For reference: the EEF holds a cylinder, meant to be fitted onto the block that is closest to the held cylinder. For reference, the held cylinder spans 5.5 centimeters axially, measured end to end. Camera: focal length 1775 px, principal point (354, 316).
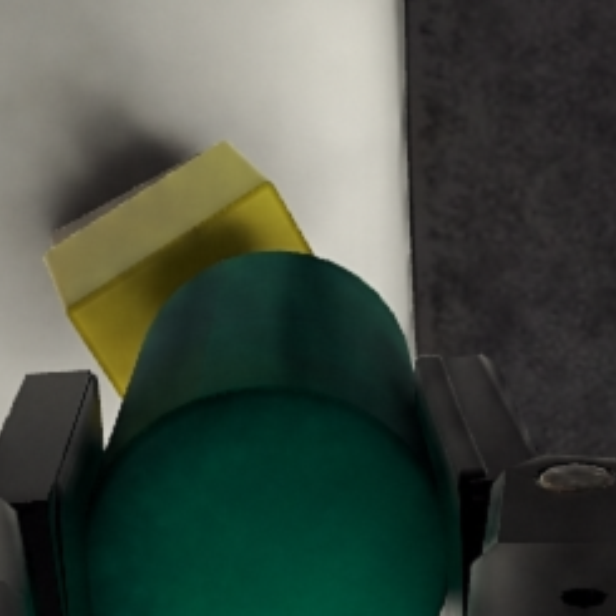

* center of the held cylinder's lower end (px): (274, 382)
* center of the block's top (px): (227, 341)
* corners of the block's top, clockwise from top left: (62, 306), (273, 178), (382, 374), (183, 498)
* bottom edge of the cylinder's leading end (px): (276, 512)
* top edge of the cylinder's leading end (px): (272, 246)
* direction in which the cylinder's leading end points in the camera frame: [-0.04, -0.25, 0.97]
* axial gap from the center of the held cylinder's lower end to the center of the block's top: 22.9 mm
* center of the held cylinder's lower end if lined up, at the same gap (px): (274, 396)
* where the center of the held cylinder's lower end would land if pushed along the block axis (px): (228, 328)

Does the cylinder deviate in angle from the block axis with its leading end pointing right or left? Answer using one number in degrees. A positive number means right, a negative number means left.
14.4

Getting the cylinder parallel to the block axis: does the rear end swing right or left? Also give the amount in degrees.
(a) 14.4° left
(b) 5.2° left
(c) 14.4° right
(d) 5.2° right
c

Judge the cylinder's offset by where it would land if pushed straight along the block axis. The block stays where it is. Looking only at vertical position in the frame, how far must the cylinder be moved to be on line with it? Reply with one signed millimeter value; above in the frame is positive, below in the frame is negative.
-1.7 mm

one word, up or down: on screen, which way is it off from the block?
up
